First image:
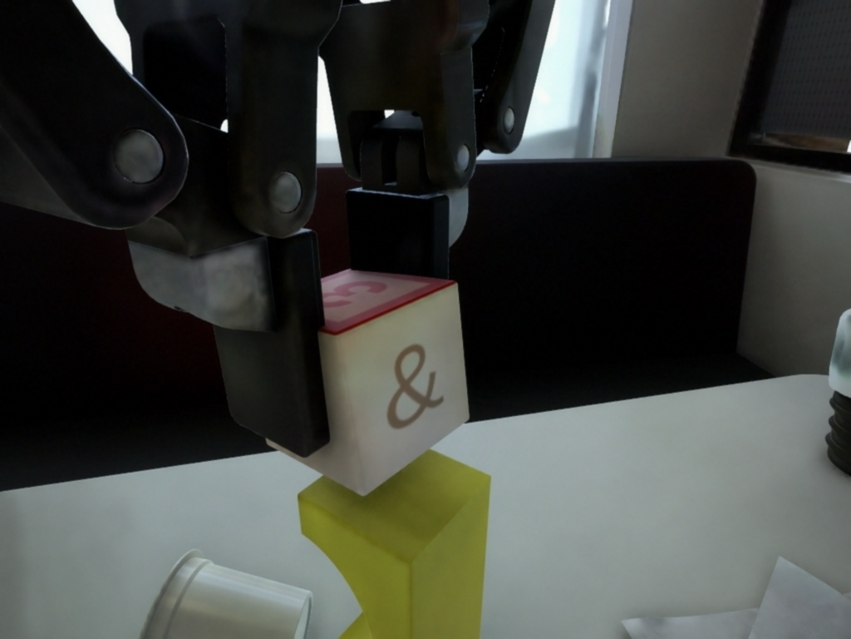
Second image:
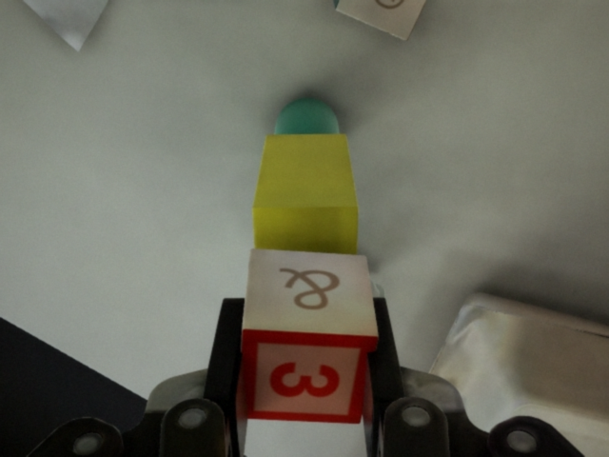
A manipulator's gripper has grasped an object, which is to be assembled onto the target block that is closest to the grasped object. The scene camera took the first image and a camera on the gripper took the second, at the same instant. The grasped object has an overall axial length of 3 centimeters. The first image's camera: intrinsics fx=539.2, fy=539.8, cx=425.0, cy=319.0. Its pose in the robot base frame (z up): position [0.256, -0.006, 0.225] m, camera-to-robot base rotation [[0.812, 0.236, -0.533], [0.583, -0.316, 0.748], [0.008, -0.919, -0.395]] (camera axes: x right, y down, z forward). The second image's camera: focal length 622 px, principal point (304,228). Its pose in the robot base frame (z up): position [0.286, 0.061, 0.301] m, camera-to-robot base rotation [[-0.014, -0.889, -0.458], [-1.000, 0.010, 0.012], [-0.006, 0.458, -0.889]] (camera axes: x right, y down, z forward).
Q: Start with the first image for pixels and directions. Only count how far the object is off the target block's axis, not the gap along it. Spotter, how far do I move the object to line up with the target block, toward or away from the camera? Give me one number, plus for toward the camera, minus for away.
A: +5.5 mm

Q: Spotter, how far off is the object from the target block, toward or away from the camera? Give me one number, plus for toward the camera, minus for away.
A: -5.5 mm

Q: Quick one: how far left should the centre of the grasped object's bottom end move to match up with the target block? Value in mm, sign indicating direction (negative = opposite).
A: -5.4

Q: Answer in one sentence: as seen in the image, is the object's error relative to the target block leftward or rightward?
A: Its error is leftward.

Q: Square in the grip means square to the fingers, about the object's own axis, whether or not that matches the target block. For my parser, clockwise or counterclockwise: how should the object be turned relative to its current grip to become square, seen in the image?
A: counterclockwise

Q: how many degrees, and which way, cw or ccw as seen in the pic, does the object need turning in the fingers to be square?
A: 5° ccw

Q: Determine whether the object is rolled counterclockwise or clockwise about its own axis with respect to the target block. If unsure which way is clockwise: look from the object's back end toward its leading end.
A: Clockwise

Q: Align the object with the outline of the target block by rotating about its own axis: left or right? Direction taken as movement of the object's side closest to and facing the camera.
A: Right
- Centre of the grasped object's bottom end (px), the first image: (368,432)
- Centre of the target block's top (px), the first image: (396,484)
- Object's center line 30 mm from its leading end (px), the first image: (346,294)
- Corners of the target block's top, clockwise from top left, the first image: (294,495), (387,427), (493,474), (410,565)
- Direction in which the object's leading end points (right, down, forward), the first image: [0.11, 0.94, 0.33]
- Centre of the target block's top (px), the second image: (305,253)
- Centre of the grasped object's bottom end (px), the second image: (303,295)
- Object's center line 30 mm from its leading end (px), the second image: (305,380)
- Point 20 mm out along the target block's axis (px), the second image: (305,293)
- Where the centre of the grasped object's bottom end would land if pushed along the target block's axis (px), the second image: (303,277)
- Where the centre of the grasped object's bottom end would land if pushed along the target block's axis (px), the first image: (370,468)
